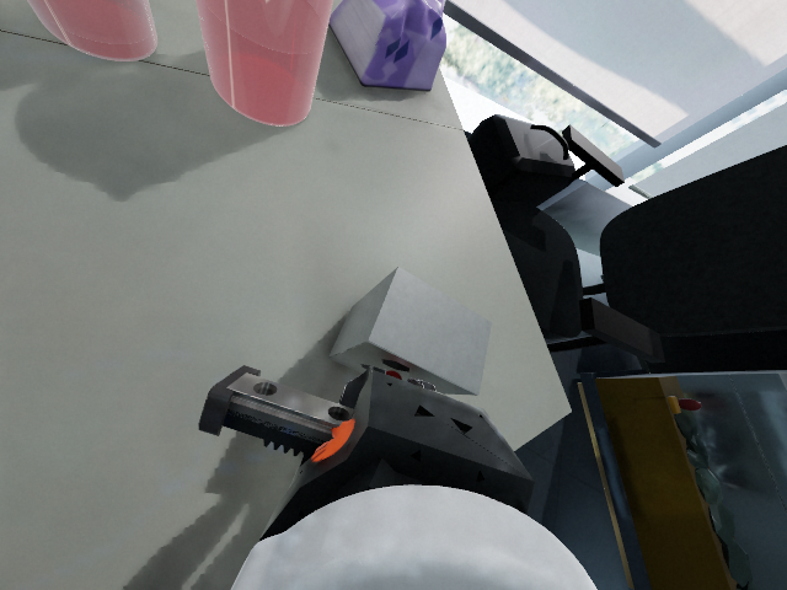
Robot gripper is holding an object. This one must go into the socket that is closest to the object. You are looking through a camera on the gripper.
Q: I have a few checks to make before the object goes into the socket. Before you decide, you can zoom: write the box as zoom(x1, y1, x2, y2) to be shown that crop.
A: zoom(320, 300, 450, 430)
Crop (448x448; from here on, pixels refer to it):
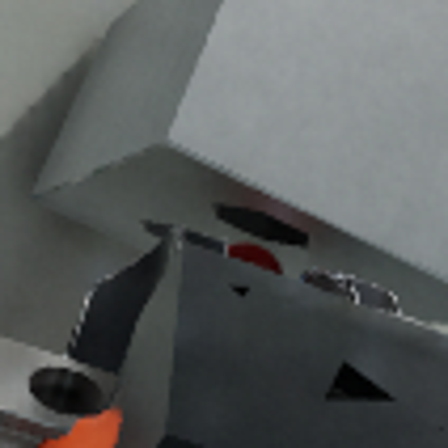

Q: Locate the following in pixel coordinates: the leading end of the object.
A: x=255, y=245

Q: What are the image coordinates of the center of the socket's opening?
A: x=260, y=226

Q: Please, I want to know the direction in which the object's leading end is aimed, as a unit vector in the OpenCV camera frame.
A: [0.27, -0.81, 0.53]

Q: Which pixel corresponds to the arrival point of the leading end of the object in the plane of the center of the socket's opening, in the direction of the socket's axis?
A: x=260, y=230

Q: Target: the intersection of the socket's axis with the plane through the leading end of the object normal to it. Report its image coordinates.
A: x=255, y=241

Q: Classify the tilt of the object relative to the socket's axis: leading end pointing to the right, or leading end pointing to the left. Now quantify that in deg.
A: left, 3.1°

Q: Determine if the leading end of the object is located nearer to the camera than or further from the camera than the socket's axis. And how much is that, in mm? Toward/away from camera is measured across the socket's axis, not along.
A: Can't tell exactly from this view: probably between 3.0 mm nearer and 11.0 mm further. I'd look again from closer, or from another side.

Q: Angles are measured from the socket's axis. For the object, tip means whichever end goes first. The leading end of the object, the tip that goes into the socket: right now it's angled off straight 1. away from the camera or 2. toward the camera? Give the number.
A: 1
